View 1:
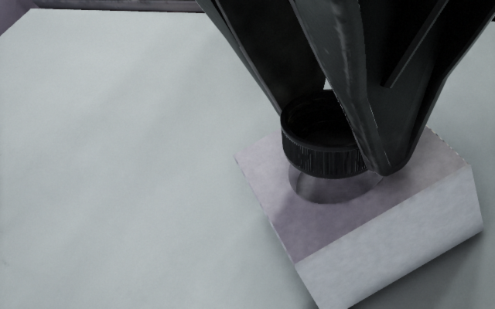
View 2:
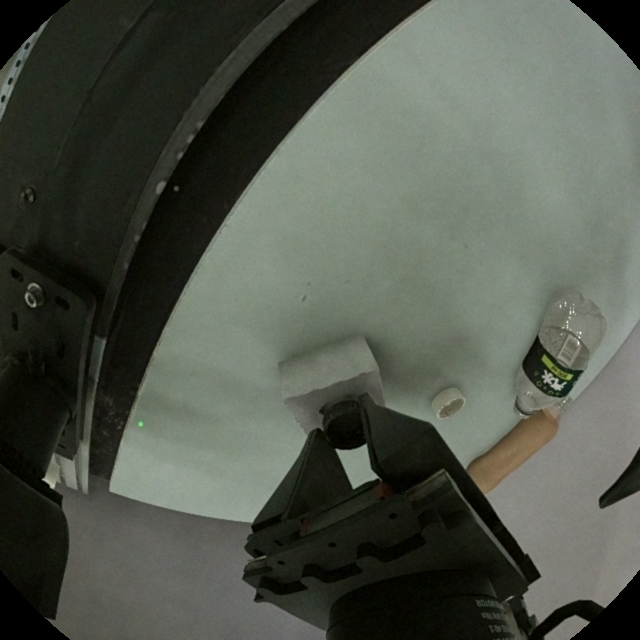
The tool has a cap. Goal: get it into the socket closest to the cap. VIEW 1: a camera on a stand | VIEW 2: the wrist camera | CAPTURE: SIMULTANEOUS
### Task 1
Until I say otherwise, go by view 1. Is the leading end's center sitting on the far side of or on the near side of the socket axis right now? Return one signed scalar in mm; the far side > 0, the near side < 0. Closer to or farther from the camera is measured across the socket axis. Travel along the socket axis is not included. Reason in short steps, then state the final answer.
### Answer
View 1: leading end at (332, 150), socket at (338, 162)
View 2: leading end at (346, 418), socket at (344, 411)
Let g be the gap along the axis, d the offset away from view 1's camera, and s the offset to the right in view 1
s ≈ -0.2 mm
In view 1 it looks 3.8 mm out along the axis: 0.71 g + 0.7 d = 3.8
In view 2 it looks 0.1 mm across the axis (right is positive): -0.99 d + 0.15 s = 0.1
Solving: g = 5.5 mm, d = -0.1 mm
Answer: -0.1
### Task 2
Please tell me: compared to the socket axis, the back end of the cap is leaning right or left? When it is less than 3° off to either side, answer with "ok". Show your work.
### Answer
Leading end at (332, 150)
10 mm back along its center line: (332, 123)
If it were straight, that would be at (322, 127)
The difference has a component of 10.9 px right
At about 3.5 px/mm, that's 10.9 / 3.5 = 3.1 mm
Its back end leans asin(3.1 / 10) = 18° that way, so its leading end points left
Answer: right
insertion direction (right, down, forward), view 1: [0.38, 0.67, 0.64]
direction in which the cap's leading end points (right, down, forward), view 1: [0.08, 0.79, 0.60]
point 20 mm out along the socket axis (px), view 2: (352, 438)
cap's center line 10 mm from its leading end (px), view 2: (349, 428)
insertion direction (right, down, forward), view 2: [-0.19, -0.57, 0.80]
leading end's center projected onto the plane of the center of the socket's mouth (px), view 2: (344, 411)
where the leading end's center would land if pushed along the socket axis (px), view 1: (337, 162)
